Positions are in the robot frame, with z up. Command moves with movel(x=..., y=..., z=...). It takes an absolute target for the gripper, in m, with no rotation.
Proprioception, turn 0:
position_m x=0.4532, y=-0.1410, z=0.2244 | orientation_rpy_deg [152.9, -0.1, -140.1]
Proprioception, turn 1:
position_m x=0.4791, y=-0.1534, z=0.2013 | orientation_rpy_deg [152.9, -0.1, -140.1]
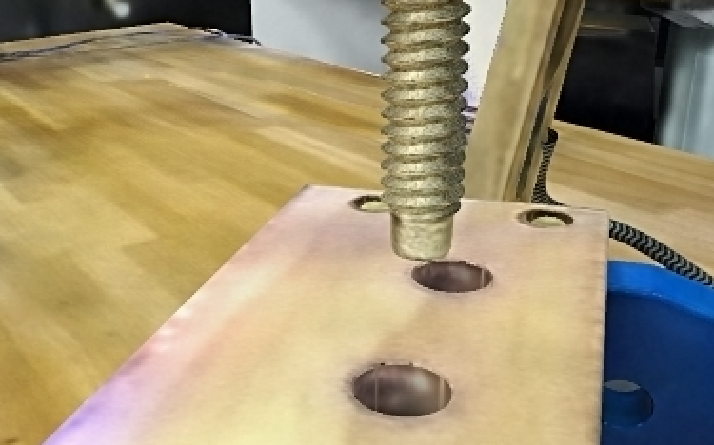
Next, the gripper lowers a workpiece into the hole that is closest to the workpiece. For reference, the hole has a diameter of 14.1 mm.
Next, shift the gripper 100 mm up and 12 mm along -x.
movel(x=0.4671, y=-0.1534, z=0.3013)
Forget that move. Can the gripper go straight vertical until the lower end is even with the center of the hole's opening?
movel(x=0.4791, y=-0.1534, z=0.1818)
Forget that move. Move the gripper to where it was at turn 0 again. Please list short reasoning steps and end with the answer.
Now at x=0.4791, y=-0.1534, z=0.2013
Move by x=-0.0259, y=0.0124, z=0.0231
x: 0.4791 - 0.0259 = 0.4532
y: -0.1534 + 0.0124 = -0.1410
z: 0.2013 + 0.0231 = 0.2244
Answer: movel(x=0.4532, y=-0.1410, z=0.2244)
